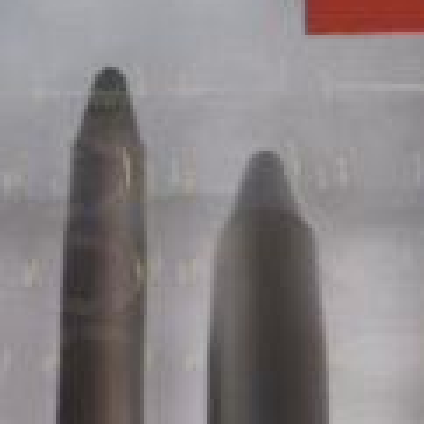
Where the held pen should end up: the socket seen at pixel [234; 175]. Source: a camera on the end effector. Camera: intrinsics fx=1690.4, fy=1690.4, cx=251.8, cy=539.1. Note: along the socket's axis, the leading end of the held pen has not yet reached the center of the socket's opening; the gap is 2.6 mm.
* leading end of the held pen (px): [265, 159]
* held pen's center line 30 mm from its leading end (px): [267, 380]
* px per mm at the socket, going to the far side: 6.5
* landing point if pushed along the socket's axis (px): [264, 139]
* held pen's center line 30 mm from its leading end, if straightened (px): [273, 415]

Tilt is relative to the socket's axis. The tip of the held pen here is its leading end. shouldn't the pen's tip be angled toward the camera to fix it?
yes

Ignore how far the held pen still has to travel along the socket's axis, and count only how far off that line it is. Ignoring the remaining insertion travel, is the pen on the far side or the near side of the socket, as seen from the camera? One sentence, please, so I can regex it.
It is on the near side.

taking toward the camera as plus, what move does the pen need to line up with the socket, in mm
-5.2 mm
